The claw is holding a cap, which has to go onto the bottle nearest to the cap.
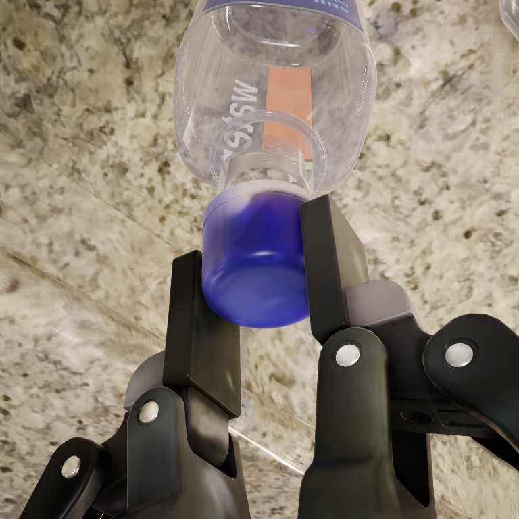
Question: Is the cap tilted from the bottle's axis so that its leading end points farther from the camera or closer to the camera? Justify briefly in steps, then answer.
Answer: If it were straight, the cap would be seen about 37° from end-on
It's seen about 46° from end-on
Its rear end leans 46 - 37 = 9° farther from the camera, so its leading end points closer to the camera
Answer: Closer

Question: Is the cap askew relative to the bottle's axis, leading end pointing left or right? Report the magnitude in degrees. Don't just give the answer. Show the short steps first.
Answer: Leading end at (263, 223)
20 mm back along its center line: (266, 286)
If it were straight, that would be at (259, 277)
The difference has a component of 8.4 px right
At about 4.35 px/mm, that's 8.4 / 4.35 = 1.9 mm
Its rear end leans asin(1.9 / 20) = 5° that way, so its leading end points left
Answer: Left, 5°

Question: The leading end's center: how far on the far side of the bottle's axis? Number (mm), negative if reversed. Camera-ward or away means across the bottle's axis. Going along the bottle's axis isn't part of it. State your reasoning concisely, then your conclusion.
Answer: Leading end at (263, 223), bottle at (264, 203)
Gap along the axis ≈ 4.8 mm
Pushed straight on, it lands at (264, 212)
Its miss has a component of 9.2 px farther from the camera
Scale that way ≈ 3.16 px/mm
Offset = 9.2 / 3.16 = 2.9 mm
Answer: 2.9

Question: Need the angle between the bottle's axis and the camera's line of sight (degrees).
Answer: 35°

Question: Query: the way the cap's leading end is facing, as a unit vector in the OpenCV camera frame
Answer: [-0.04, -0.76, 0.65]

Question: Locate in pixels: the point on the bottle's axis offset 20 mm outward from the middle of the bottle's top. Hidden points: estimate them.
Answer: (260, 253)

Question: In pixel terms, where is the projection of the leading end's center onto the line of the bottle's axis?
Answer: (263, 214)
